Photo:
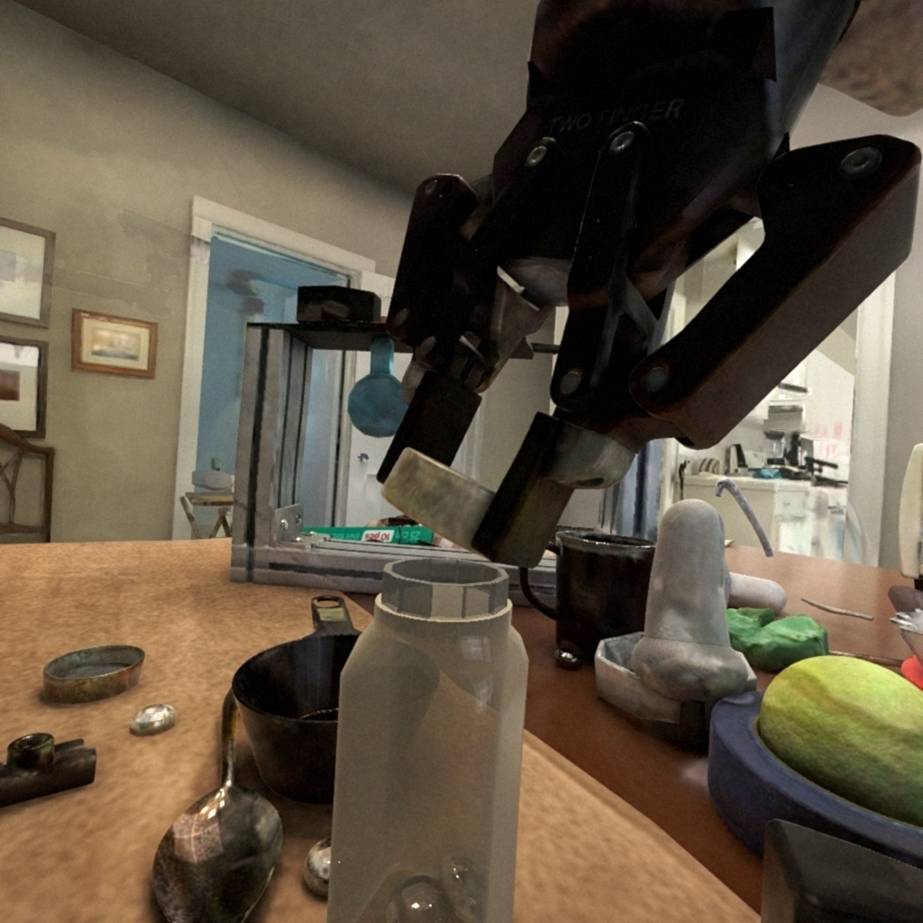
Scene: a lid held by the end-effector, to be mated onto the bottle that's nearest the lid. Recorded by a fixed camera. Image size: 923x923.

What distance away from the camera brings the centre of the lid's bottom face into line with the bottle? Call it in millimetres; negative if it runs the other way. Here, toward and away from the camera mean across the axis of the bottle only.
-0.2
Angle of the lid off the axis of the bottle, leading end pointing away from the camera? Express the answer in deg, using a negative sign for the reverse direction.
-1
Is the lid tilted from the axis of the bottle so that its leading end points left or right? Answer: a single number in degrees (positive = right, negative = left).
-26
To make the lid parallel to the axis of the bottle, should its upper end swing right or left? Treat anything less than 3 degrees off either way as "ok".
Left
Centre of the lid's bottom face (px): [442, 528]
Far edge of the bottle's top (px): [446, 557]
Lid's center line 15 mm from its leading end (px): [468, 481]
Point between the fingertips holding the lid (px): [449, 526]
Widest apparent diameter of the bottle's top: 126 px
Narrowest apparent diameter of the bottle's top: 27 px
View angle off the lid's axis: 84 degrees
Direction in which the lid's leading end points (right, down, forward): [-0.49, 0.87, -0.03]
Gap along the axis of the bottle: 11.5 mm
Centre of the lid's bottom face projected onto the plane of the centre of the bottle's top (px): [440, 569]
